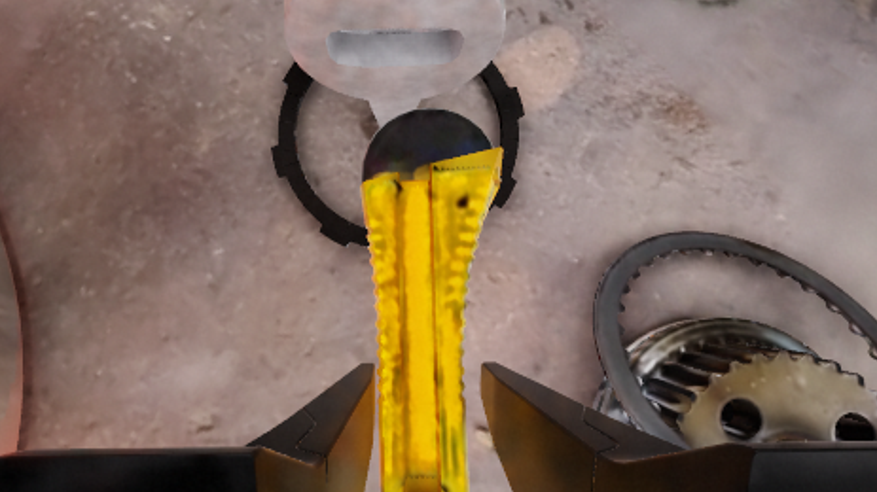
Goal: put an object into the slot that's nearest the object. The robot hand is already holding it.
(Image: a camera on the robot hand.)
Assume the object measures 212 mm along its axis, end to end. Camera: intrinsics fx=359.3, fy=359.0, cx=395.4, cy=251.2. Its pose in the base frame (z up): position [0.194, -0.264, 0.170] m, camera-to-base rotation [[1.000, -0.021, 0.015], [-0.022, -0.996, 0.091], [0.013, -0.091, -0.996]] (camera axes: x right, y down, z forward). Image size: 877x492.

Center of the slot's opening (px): (394, 49)
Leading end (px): (427, 112)
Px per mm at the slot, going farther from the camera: 2.0
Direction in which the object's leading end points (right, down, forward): [-0.01, -0.99, 0.16]
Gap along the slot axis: 20.8 mm
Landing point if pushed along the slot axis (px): (425, 51)
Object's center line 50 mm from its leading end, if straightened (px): (432, 267)
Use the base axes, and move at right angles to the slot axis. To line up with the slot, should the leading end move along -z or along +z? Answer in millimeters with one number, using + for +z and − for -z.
1.3
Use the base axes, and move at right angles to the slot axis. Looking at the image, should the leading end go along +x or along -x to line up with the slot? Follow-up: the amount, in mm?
-x, 10.2 mm
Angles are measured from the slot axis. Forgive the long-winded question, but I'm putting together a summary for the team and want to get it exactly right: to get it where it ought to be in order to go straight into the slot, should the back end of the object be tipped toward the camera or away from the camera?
Away
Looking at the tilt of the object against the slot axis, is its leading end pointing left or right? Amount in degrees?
0°
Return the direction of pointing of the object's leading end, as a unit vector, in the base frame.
[0.01, 1.00, -0.07]
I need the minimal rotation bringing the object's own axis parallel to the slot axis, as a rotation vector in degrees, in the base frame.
[4, 0, 1]
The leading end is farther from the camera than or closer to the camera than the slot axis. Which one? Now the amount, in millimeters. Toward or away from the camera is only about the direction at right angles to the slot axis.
Farther, 2.1 mm
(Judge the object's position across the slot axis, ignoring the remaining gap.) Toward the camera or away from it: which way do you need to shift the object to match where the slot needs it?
Toward
